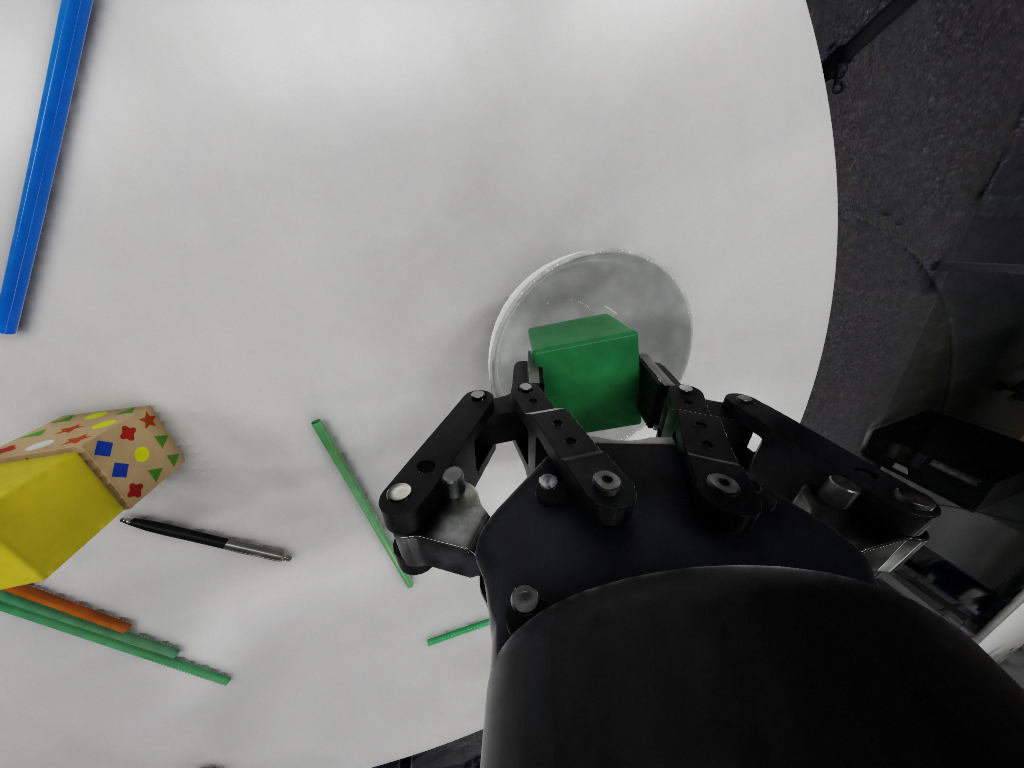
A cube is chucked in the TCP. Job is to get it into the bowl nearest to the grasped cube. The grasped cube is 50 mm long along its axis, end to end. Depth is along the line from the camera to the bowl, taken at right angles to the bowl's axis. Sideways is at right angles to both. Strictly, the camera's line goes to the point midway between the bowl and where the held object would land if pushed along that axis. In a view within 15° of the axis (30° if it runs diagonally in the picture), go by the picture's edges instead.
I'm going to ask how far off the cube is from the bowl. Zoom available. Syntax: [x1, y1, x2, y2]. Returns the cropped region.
[290, 100, 820, 630]
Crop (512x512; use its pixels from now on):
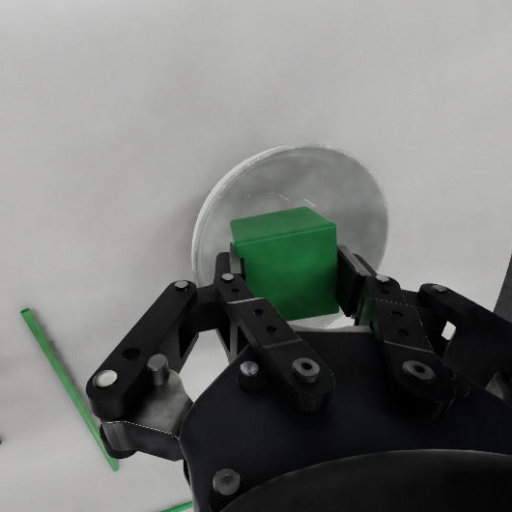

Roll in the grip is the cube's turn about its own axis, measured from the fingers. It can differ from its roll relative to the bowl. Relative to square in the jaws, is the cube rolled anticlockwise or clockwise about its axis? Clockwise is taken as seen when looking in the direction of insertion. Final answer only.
Anticlockwise

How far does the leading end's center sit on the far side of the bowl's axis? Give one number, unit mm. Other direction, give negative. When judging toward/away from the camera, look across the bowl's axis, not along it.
-27.2

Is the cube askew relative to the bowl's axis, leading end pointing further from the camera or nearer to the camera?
Further

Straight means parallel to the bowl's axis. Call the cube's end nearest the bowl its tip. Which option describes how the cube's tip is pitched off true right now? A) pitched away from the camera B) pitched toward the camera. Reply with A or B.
A

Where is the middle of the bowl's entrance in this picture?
(295, 257)

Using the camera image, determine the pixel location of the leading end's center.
(272, 249)

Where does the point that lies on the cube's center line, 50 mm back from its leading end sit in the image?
(289, 279)

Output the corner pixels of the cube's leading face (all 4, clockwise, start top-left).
(229, 220), (307, 205), (312, 276), (241, 288)

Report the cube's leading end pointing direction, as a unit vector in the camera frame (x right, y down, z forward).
[0.01, -0.38, 0.92]

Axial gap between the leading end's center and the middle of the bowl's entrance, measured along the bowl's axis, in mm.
12.0 mm

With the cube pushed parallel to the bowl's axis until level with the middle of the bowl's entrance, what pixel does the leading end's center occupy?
(265, 243)

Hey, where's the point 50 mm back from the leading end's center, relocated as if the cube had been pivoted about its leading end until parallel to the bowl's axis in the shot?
(311, 283)
